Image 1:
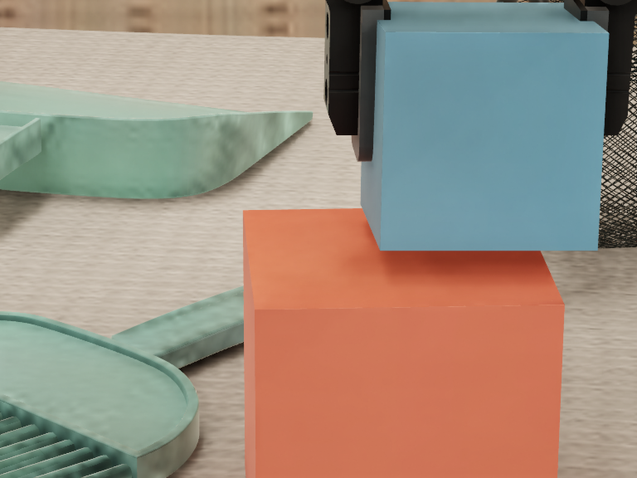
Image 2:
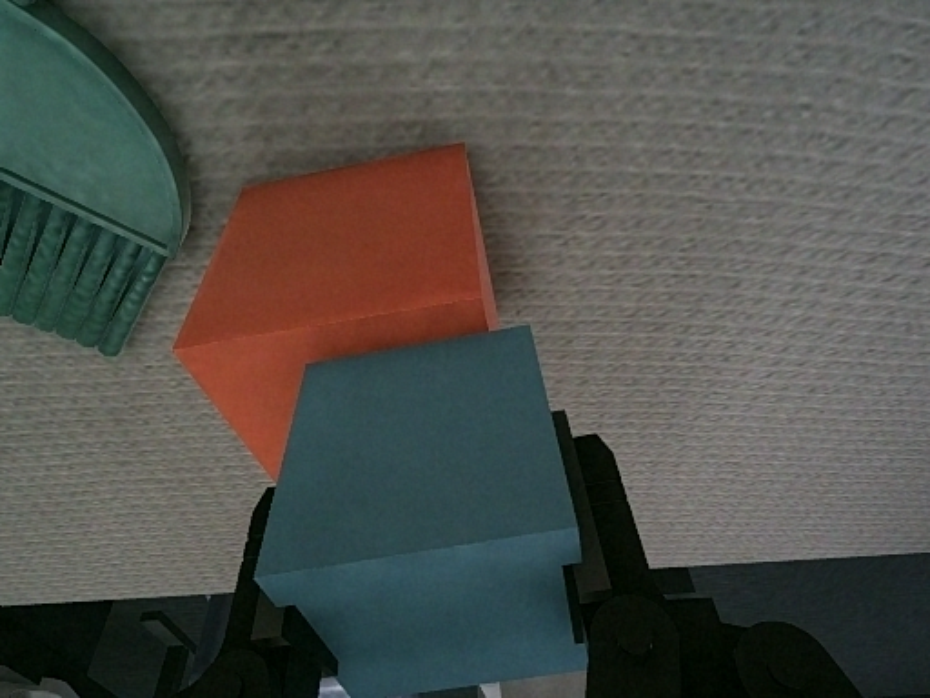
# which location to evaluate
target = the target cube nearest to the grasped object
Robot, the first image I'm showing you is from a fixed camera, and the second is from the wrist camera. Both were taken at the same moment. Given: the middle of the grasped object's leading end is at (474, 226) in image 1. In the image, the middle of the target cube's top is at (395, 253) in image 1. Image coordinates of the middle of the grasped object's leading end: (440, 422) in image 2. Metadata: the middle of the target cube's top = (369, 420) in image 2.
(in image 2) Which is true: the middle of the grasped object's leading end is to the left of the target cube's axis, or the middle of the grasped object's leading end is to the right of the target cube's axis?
right

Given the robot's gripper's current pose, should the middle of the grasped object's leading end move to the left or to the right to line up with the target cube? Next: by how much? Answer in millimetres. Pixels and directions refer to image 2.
17.7 mm left

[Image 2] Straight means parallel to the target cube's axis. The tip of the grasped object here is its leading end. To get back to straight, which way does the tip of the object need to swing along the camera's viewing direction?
Toward the camera

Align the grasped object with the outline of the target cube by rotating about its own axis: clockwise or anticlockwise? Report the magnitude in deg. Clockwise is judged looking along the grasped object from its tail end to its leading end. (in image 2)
0.3° clockwise

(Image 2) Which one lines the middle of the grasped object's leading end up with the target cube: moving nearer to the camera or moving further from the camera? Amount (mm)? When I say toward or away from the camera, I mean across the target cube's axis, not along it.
7.0 mm further

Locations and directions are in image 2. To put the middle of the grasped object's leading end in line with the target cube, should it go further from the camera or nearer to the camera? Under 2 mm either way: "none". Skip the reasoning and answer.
further
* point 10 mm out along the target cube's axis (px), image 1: (396, 213)
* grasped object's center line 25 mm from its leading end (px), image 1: (478, 122)
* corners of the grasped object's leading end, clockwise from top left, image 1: (359, 204), (561, 204), (598, 250), (380, 250)
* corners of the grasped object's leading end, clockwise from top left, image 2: (305, 363), (529, 322), (551, 471), (371, 500)
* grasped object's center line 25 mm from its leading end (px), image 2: (442, 509)
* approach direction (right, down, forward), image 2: [-0.05, -0.71, 0.71]
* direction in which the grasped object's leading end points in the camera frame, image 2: [-0.05, -0.63, 0.78]
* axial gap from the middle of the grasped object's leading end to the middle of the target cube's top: 5.7 mm
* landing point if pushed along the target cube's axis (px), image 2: (440, 404)
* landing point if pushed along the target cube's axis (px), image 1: (474, 249)

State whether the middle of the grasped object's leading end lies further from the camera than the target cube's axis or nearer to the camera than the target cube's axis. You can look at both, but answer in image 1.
further

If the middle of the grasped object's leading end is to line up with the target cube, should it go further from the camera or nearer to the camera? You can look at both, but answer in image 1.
nearer
